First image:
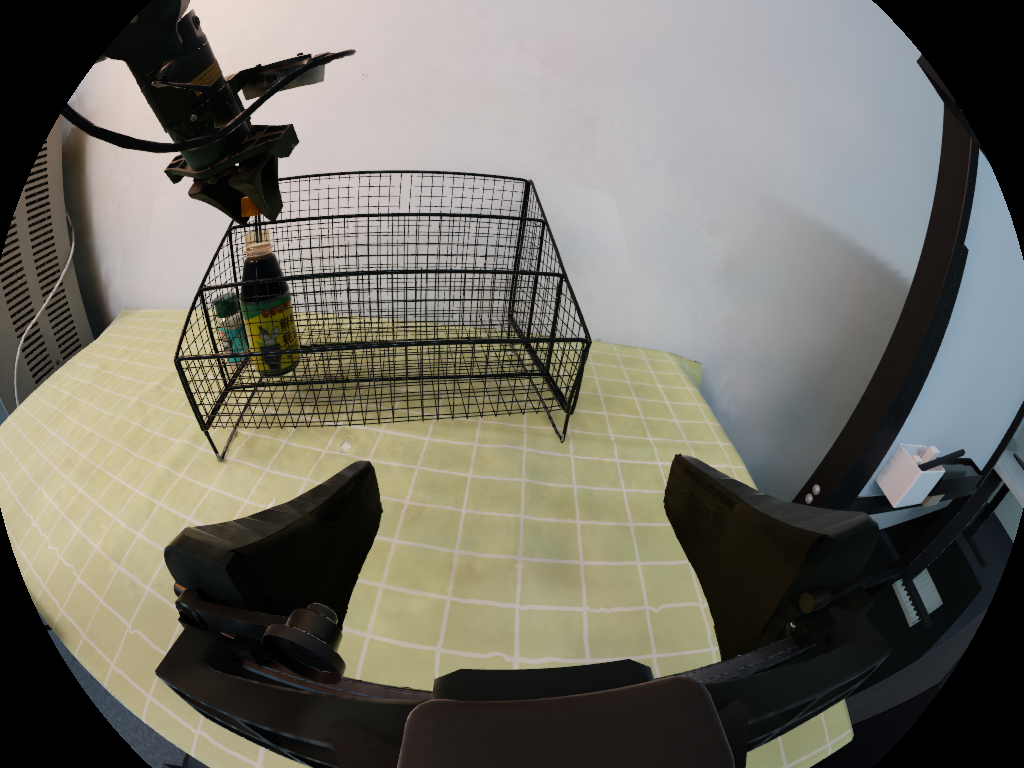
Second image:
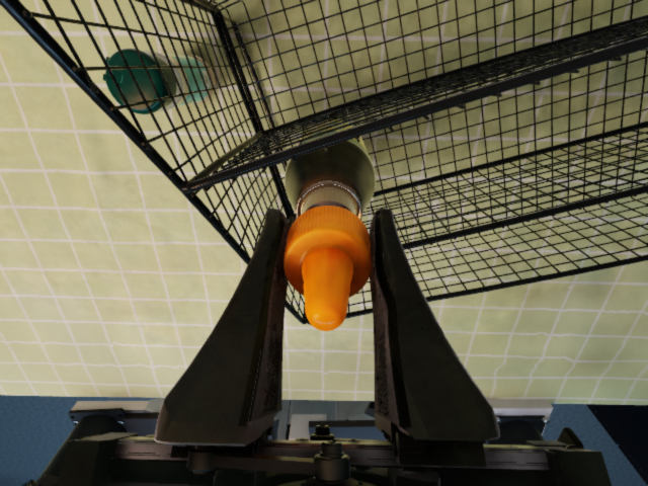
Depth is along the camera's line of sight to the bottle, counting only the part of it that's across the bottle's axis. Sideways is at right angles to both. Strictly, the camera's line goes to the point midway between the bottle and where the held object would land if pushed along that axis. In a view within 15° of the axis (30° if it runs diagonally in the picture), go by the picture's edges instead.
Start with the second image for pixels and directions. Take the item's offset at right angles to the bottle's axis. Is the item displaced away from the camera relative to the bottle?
No

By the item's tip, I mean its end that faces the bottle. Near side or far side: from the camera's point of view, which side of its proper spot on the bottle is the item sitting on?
Near side

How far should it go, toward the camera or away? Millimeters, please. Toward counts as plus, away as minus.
-2 mm
